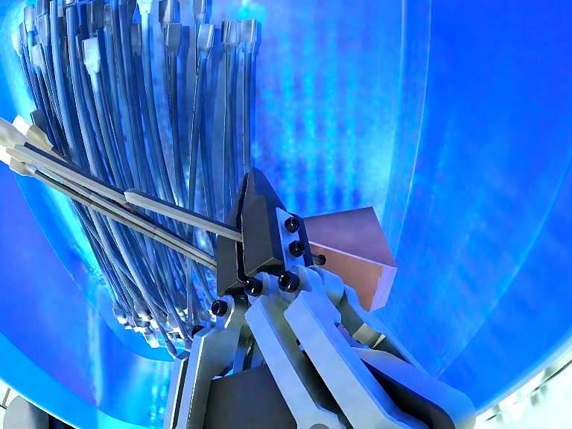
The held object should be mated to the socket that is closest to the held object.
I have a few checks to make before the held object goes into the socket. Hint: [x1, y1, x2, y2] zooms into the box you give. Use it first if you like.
[250, 210, 350, 310]
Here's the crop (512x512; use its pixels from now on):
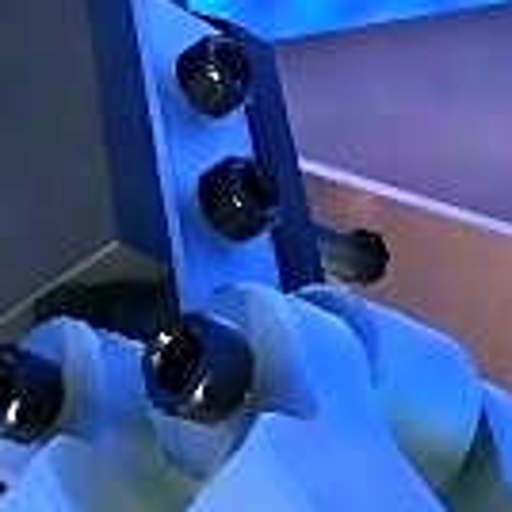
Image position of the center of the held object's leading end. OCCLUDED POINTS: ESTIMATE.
[339, 254]
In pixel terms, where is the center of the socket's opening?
[361, 257]
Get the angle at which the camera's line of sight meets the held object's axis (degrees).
37.9
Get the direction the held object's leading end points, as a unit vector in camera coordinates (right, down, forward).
[0.66, 0.30, 0.69]
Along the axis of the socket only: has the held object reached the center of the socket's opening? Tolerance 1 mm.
Yes
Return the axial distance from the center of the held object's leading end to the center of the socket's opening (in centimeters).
0.03
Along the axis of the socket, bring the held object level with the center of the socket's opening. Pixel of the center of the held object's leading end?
[341, 255]
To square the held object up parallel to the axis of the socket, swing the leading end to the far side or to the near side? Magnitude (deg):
Hard to tell from this view: probably between 23.0° to the near side and 20.0° to the far side. I'd look again from closer, or from another side.
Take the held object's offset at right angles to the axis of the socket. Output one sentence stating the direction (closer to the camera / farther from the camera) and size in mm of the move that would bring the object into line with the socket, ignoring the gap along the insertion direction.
Move it 2.0 mm closer to the camera.
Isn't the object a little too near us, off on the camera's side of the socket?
No
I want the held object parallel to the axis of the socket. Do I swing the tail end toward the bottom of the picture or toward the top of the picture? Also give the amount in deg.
Hard to tell from this view: probably between 1.0° up and 41.0° down. A closer look or another angle would help.
